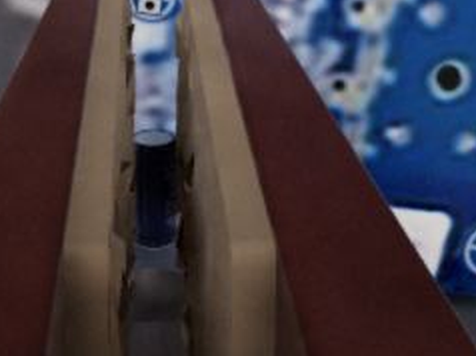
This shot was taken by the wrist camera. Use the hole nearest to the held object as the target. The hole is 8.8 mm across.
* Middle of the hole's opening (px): (152, 294)
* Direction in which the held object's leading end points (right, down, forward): [0.00, 0.96, 0.28]
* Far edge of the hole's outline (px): (152, 267)
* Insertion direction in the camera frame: [-0.02, 0.95, 0.31]

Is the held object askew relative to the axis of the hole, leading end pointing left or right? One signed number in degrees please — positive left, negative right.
-1

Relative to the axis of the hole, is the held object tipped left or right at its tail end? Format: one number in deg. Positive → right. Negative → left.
-1
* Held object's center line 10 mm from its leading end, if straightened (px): (155, 148)

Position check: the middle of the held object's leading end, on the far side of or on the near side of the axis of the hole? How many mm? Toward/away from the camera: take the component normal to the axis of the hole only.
4 mm to the far side

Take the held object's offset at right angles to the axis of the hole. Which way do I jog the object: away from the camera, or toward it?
toward
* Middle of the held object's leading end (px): (154, 238)
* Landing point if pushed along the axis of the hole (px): (153, 268)
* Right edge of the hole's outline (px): (198, 294)
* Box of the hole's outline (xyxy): [106, 267, 197, 324]
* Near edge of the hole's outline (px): (151, 324)
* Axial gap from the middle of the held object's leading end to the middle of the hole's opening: 3 mm
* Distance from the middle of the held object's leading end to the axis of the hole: 4 mm
